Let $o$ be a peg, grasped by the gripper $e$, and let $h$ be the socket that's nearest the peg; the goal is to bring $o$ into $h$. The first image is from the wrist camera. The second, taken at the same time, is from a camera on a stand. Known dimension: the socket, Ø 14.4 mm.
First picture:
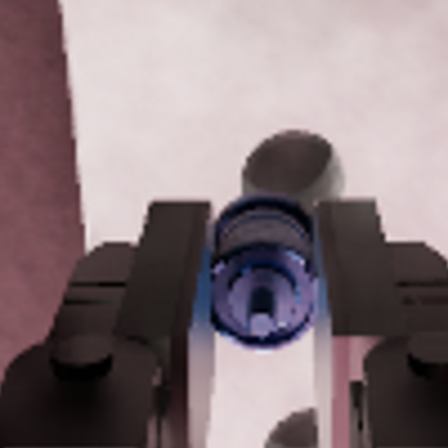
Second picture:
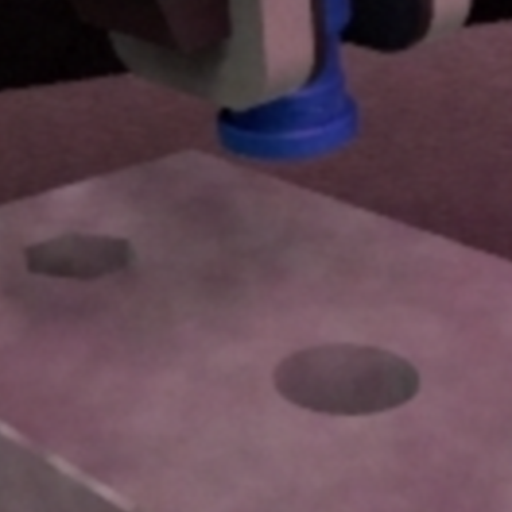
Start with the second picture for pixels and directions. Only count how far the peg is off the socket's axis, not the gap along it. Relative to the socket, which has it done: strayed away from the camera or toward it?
toward

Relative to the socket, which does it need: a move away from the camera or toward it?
away

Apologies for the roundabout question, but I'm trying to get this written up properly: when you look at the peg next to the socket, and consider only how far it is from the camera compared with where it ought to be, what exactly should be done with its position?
Move it farther from the camera

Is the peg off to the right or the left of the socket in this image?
The left

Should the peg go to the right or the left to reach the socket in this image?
The right

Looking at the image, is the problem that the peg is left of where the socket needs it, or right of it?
It's left of it.

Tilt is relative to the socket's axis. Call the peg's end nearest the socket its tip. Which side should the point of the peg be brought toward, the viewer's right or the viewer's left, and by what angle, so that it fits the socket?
The viewer's left, 5.4°

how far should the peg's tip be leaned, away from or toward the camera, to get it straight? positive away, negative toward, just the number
-3.7°

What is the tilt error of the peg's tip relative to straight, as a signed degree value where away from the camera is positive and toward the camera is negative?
+3.7°

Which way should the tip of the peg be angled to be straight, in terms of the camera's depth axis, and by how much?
Toward the camera, 3.7°
